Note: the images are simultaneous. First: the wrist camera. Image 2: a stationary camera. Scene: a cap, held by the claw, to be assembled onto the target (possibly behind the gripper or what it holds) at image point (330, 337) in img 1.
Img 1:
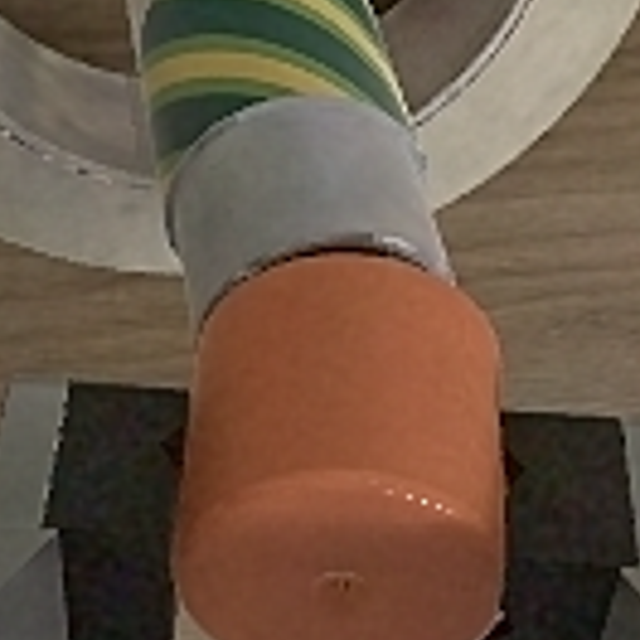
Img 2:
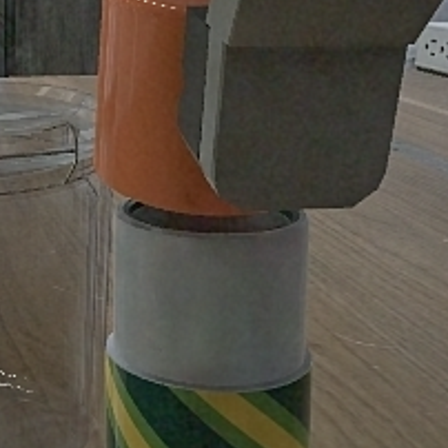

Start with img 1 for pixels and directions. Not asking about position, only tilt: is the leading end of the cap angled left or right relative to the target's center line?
right
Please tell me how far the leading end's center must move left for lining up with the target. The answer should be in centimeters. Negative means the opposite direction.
0.1
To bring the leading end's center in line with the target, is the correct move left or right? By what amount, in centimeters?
0.1 cm left
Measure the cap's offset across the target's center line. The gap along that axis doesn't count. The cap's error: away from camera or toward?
Toward the camera.
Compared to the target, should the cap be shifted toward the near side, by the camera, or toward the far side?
Toward the far side, 1 mm.
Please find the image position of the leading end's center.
(347, 366)
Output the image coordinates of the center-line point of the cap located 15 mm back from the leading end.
(343, 498)
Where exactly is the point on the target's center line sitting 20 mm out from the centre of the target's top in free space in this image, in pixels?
(374, 507)
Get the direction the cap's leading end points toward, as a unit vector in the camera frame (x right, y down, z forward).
[0.06, -0.71, 0.70]
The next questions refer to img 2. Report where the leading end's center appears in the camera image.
(197, 169)
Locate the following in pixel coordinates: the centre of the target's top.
(209, 209)
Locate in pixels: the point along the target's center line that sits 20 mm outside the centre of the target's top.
(212, 55)
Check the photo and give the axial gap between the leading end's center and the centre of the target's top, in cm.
0.5
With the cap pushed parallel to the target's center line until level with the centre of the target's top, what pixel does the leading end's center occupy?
(196, 209)
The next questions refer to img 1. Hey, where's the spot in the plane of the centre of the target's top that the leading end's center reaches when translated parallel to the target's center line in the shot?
(337, 324)
